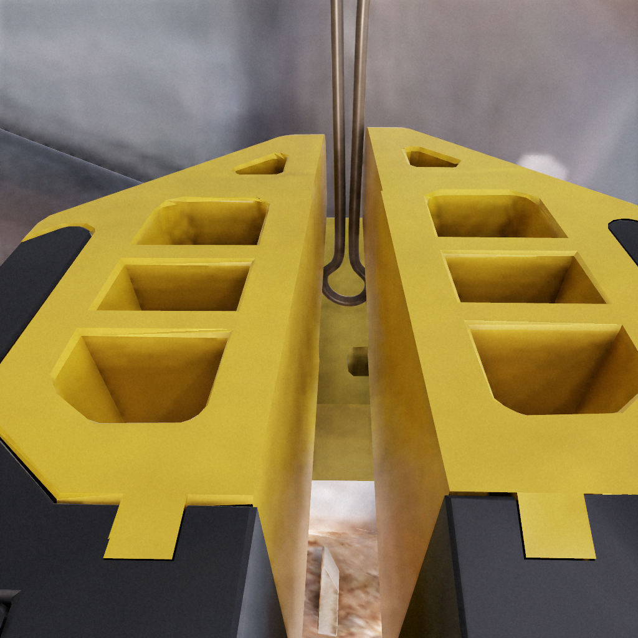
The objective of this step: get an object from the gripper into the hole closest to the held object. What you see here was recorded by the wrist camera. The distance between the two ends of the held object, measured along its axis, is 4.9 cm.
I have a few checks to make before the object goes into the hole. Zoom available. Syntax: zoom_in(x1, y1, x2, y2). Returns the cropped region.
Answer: zoom_in(130, 90, 520, 480)
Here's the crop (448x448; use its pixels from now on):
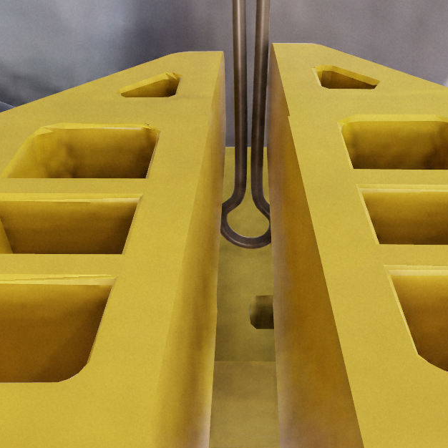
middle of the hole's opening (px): (292, 311)
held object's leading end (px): (247, 247)
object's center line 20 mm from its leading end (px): (249, 110)
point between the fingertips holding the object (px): (250, 96)
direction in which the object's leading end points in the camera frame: [0.01, 0.76, 0.65]
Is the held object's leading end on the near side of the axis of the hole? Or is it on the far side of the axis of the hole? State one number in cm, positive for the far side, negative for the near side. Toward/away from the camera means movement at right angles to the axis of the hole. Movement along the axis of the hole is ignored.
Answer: 0.04
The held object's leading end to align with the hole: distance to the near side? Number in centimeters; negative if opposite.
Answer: 0.04
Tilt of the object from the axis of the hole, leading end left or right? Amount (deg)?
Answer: 1 degree right
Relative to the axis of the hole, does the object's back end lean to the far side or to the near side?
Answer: far side
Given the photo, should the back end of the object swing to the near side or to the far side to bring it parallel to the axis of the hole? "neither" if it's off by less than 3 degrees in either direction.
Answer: near side
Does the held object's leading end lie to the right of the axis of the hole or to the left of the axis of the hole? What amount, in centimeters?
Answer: 0.65 cm left
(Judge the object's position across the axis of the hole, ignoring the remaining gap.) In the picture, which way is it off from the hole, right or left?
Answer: left
